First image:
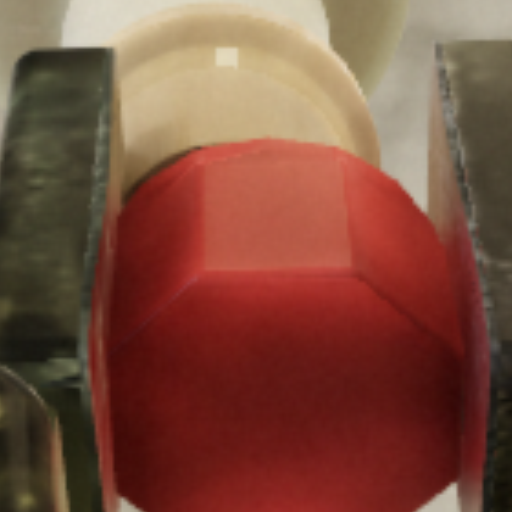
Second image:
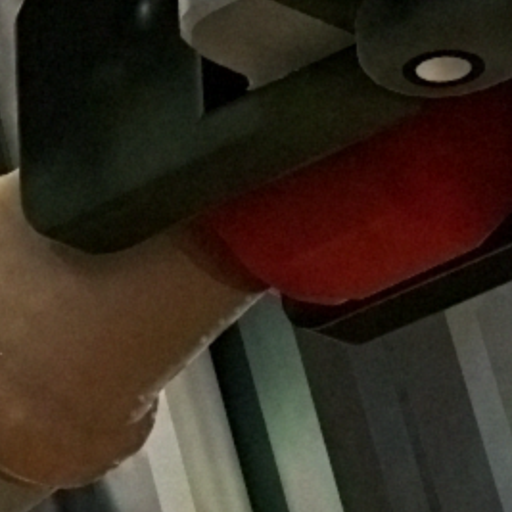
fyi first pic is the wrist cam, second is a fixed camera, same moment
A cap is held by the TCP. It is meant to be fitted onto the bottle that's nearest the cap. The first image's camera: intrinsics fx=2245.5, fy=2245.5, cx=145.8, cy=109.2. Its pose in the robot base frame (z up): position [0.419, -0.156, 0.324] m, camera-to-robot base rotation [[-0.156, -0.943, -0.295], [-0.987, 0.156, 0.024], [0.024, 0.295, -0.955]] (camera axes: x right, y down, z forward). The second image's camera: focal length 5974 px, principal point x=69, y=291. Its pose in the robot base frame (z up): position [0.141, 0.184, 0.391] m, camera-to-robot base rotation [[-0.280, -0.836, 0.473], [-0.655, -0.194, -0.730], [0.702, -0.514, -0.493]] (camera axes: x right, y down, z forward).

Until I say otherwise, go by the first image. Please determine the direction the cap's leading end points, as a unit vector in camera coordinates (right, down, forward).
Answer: [0.01, -0.51, 0.86]
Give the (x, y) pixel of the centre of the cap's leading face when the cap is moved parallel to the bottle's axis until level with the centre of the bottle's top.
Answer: x=264, y=253
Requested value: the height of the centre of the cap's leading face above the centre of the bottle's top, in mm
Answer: 6.3
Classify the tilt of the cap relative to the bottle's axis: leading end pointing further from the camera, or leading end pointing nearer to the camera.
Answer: nearer
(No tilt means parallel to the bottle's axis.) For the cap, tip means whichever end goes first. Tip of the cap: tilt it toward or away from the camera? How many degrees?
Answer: Away, 13.0°
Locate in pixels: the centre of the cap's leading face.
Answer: x=271, y=286
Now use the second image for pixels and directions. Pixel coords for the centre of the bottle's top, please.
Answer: x=204, y=194
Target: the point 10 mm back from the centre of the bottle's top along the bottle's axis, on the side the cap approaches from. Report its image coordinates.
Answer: x=298, y=125
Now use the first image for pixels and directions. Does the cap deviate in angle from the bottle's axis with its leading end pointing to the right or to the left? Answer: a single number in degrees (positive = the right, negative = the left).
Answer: 4.6
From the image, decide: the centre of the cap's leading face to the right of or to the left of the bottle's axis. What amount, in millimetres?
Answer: 2.6 mm right
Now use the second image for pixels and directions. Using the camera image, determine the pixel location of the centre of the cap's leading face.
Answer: x=284, y=157
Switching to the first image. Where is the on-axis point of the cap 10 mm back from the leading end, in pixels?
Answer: x=276, y=376
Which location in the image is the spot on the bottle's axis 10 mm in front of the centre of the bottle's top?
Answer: x=236, y=314
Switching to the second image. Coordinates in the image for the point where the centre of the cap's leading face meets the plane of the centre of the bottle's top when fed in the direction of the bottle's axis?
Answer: x=226, y=199
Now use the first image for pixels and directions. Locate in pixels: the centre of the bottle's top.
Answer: x=227, y=260
